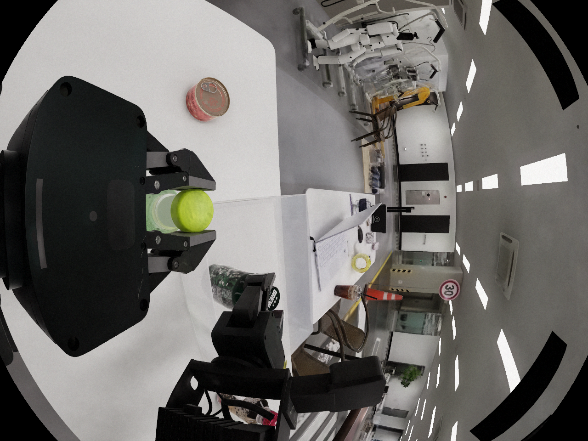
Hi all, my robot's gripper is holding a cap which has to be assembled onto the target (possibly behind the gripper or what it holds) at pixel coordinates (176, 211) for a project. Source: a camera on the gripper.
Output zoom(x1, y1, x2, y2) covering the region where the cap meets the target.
zoom(140, 160, 240, 260)
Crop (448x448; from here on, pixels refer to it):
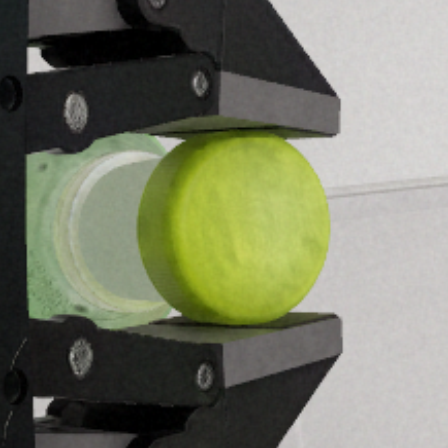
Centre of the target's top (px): (161, 230)
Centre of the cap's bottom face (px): (220, 228)
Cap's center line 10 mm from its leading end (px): (251, 227)
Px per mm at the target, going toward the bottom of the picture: 5.5
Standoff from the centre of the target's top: 25.3 mm
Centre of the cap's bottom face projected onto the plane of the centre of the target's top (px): (152, 231)

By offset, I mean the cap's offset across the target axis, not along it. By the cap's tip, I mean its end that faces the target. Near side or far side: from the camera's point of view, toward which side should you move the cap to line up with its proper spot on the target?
Far side

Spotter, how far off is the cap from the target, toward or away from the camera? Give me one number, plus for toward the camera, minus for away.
+1.9 mm

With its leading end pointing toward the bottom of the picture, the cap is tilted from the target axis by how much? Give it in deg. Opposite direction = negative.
0
